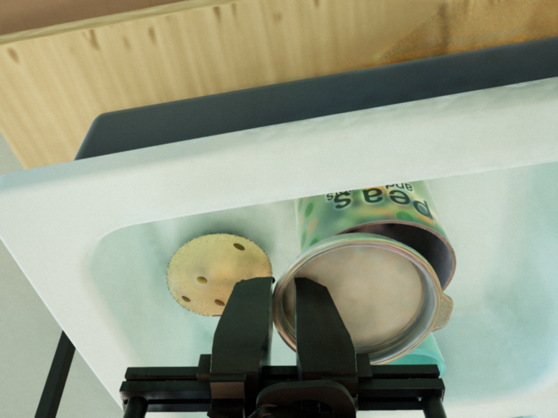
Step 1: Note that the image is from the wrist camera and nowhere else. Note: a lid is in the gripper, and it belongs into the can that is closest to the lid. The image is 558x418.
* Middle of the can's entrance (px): (378, 276)
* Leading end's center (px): (353, 294)
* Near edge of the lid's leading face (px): (339, 234)
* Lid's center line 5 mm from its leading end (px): (355, 302)
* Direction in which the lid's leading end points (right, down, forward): [0.00, -0.50, 0.87]
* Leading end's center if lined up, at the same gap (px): (382, 293)
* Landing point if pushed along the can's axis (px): (350, 277)
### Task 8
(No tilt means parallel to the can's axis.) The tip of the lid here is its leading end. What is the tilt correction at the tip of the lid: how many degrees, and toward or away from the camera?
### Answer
12.1° toward the camera
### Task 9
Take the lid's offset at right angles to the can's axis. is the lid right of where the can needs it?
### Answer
no
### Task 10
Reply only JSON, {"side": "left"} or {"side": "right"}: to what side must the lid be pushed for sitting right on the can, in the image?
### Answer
{"side": "right"}
